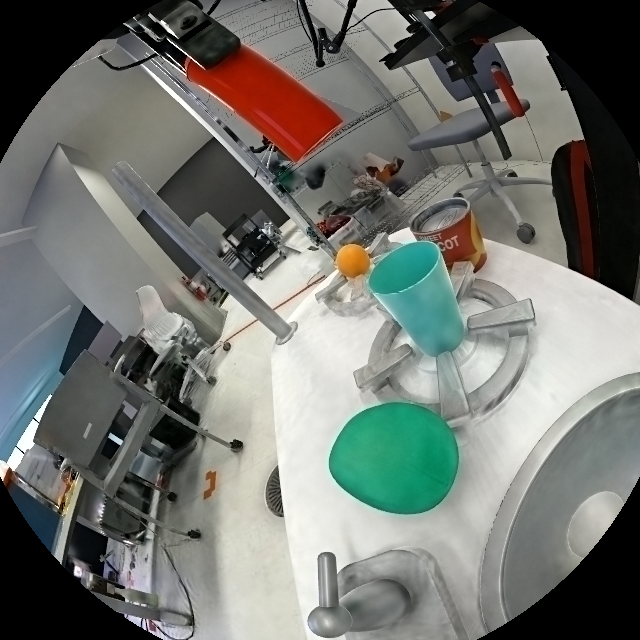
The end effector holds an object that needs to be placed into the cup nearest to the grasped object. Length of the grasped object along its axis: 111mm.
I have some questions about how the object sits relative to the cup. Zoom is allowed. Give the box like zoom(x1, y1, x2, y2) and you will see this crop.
zoom(220, 70, 580, 430)
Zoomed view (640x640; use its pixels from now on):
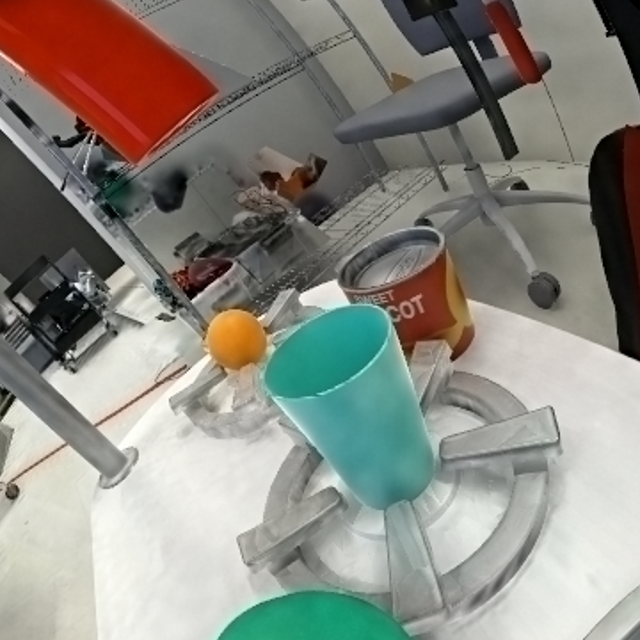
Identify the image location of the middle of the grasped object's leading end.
(177, 128)
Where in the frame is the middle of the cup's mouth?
(324, 347)
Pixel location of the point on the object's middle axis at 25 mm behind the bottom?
(117, 75)
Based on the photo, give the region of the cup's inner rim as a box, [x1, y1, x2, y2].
[265, 305, 388, 397]
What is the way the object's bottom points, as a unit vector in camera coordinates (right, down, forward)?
[0.69, 0.58, 0.43]
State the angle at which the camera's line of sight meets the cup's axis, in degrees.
61
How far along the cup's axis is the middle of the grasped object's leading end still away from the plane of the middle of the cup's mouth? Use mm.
82.1 mm
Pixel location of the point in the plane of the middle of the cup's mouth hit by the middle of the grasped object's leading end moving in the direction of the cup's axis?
(323, 330)
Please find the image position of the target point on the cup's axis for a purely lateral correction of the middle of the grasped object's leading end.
(167, 132)
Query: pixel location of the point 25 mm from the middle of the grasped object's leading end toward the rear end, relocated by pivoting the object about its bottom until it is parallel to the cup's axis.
(124, 70)
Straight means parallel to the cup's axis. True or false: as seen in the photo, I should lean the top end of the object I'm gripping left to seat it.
False
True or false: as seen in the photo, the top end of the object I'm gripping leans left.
True
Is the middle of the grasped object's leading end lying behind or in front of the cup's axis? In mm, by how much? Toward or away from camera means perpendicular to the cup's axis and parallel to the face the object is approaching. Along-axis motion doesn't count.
10.6 mm behind
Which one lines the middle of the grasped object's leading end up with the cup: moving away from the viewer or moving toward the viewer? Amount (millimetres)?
10.6 mm toward
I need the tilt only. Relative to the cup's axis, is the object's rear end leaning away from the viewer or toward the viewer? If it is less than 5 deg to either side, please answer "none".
none
